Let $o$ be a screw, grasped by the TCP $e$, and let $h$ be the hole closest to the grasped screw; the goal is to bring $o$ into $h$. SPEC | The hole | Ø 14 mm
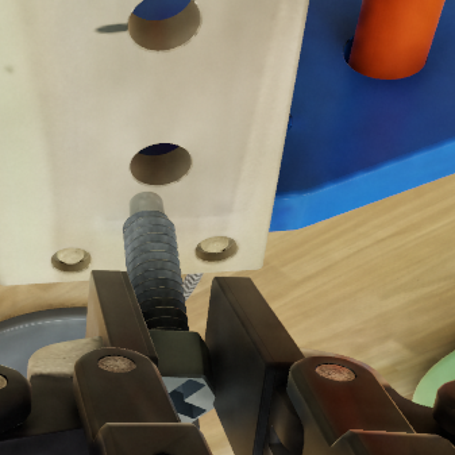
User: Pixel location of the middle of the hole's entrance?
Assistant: [160, 165]
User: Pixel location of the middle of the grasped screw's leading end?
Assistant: [145, 202]
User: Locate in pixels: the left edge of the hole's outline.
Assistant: [130, 170]
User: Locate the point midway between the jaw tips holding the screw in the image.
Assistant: [164, 323]
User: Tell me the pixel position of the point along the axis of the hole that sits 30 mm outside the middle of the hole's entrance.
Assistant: [174, 268]
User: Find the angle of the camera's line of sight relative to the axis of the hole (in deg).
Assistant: 47°
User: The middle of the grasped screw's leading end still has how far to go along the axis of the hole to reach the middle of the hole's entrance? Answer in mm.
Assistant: 13.9 mm
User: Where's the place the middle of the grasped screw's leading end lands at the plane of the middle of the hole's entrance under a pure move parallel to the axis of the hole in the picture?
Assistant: [140, 156]
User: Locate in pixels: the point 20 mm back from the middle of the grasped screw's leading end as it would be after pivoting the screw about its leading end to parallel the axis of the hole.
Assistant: [154, 274]
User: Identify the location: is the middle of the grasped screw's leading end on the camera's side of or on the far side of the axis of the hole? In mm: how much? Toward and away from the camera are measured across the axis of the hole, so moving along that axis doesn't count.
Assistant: camera's side, 3.9 mm
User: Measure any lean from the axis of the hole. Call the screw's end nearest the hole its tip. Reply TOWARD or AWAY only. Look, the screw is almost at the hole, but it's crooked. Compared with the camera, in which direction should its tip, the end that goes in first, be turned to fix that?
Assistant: TOWARD
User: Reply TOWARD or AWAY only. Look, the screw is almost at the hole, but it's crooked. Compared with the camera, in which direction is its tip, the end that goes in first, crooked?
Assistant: AWAY
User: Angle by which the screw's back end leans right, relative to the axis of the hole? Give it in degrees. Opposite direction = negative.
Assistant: 0
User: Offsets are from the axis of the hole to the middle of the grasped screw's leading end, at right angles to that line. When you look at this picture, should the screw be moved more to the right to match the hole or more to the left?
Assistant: right
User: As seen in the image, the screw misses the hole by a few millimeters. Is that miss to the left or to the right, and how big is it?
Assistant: To the left, 4.3 mm
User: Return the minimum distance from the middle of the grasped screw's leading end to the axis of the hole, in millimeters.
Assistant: 5.8 mm
